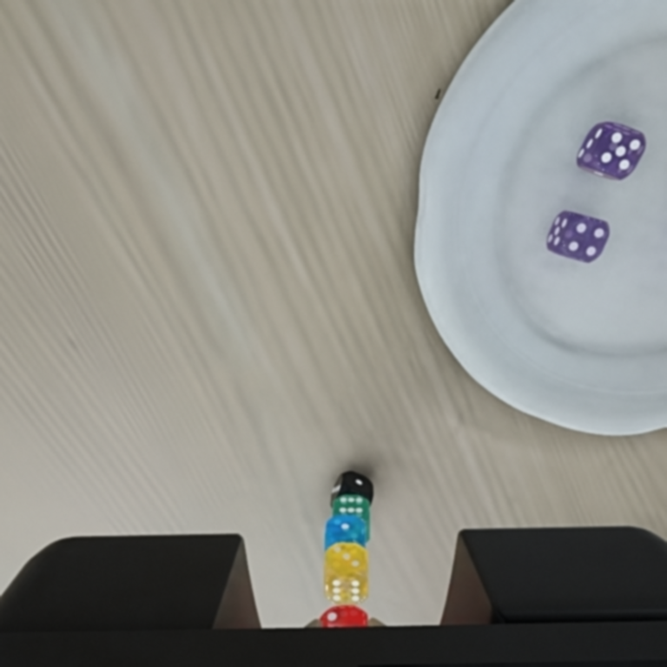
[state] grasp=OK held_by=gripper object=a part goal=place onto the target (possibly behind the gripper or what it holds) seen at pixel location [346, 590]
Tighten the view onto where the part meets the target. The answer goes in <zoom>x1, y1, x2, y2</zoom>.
<zoom>290, 557, 400, 667</zoom>
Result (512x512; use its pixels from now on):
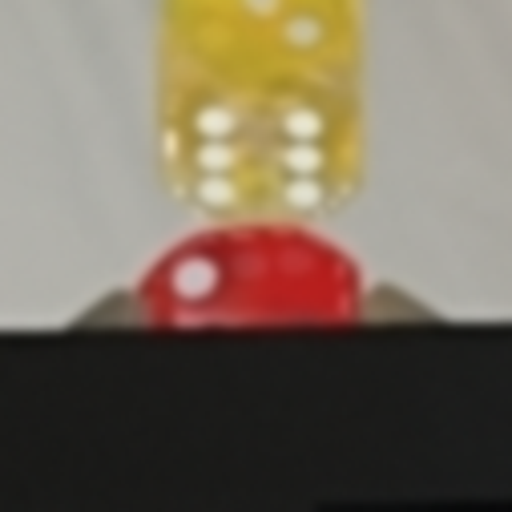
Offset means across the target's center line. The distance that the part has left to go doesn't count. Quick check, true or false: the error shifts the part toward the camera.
False
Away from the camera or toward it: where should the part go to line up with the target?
Toward it
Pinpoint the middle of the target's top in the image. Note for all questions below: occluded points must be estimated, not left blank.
(259, 158)
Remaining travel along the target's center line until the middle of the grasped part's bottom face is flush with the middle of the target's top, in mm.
10 mm
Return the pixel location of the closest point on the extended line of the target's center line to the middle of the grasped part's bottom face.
(256, 289)
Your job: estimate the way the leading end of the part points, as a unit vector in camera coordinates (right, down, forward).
[0.00, -0.36, 0.93]
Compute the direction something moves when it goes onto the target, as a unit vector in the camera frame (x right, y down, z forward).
[0.04, -0.32, 0.95]
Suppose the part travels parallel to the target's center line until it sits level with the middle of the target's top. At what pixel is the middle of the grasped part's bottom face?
(257, 166)
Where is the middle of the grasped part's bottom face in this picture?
(254, 297)
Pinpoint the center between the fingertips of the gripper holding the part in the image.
(240, 354)
